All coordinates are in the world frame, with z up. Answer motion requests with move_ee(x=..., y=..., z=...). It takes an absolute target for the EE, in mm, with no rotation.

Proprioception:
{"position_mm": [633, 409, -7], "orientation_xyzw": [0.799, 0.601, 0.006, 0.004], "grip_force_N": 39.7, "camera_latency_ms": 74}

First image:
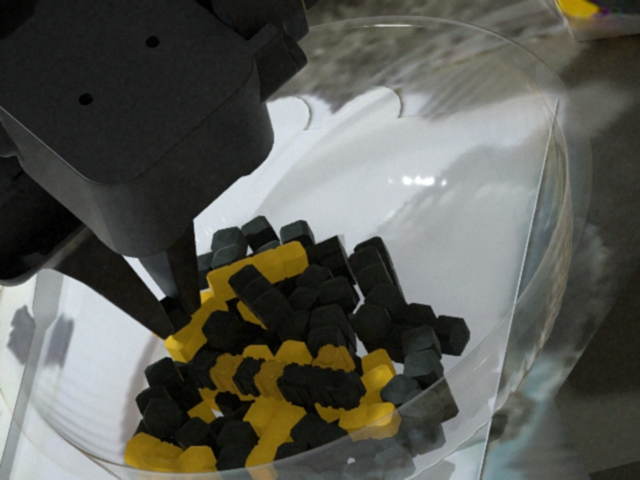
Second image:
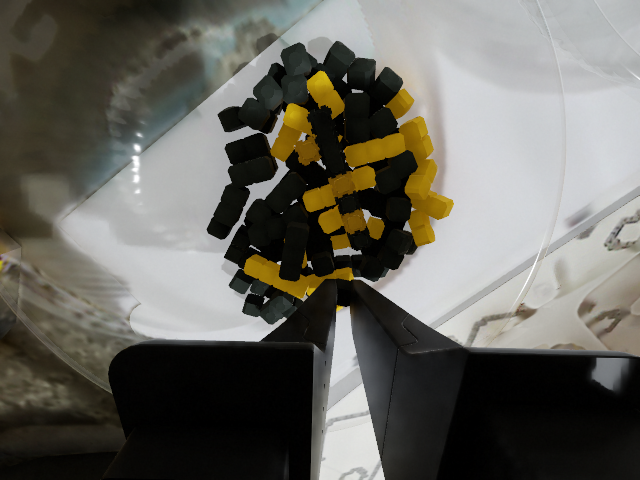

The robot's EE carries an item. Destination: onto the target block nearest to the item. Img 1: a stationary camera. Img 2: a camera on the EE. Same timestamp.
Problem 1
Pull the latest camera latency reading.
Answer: 74 ms
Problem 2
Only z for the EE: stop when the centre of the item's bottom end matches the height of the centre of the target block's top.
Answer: move_ee(x=633, y=409, z=-10)
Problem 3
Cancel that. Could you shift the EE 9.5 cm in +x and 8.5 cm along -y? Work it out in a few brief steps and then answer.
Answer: Now at [633, 409, -7]
Move by [95, -85, 0]
x: 633 + 95 = 728
y: 409 - 85 = 324
z: -7 + 0 = -7
Answer: move_ee(x=728, y=324, z=-7)
